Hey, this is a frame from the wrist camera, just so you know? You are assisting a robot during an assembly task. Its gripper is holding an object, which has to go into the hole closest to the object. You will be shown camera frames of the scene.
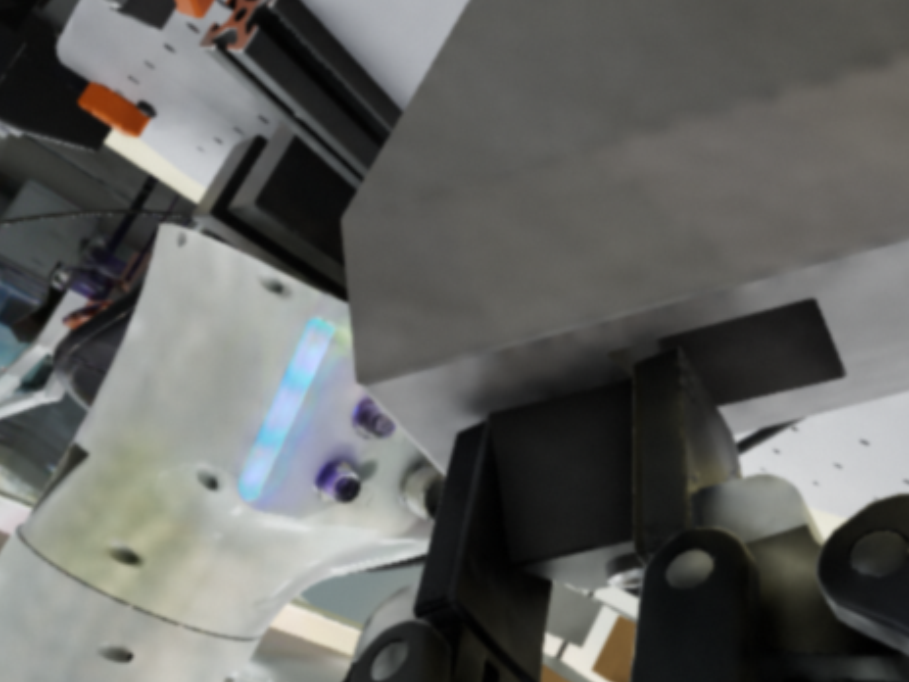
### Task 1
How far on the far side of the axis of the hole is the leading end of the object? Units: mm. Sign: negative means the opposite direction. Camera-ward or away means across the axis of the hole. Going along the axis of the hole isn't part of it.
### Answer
0.9

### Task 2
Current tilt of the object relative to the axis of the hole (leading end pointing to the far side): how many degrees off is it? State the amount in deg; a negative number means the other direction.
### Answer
0

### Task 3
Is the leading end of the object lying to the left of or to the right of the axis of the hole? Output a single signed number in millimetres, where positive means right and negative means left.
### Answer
-23.0

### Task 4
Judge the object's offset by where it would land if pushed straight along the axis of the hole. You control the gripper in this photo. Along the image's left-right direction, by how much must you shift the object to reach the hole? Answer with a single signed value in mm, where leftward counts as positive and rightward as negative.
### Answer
-23.0 mm
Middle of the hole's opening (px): (736, 365)
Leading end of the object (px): (601, 418)
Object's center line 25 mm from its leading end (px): (632, 564)
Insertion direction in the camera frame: [-0.19, -0.89, 0.41]
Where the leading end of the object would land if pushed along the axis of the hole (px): (598, 405)
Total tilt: 1 degree
